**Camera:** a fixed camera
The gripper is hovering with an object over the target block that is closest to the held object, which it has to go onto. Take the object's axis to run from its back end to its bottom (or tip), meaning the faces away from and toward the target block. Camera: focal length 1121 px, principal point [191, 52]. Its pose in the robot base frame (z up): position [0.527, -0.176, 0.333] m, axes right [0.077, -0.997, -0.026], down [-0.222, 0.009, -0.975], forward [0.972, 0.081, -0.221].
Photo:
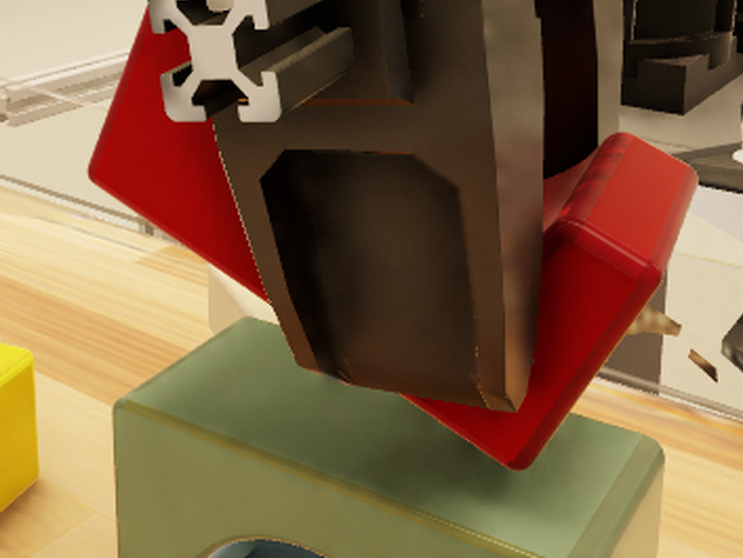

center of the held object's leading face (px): [333, 267]
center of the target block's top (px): [375, 416]
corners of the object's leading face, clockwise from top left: [77, 180], [198, 108], [580, 350], [520, 486]
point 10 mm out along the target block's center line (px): [376, 341]
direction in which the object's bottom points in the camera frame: [-0.32, 0.83, 0.45]
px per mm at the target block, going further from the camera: 4.4
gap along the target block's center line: 17.2 mm
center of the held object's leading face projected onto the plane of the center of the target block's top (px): [333, 394]

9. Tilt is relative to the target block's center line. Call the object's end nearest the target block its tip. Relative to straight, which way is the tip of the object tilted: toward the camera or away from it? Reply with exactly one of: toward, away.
away

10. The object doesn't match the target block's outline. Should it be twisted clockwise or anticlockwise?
clockwise

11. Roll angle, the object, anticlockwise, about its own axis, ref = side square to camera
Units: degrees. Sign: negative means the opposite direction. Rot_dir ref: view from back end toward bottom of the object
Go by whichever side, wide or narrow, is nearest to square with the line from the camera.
-9

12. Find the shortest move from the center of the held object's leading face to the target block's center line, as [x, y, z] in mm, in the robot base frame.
[-5.1, -4.9, 0.0]

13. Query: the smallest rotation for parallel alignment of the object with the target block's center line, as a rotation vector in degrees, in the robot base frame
[-22, 13, 0]

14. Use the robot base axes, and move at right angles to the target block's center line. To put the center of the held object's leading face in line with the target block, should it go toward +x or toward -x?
-x

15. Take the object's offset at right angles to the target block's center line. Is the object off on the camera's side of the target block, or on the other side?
the other side

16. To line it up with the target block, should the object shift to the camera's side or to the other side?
the camera's side

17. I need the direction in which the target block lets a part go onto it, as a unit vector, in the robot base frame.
[0.00, 0.00, -1.00]
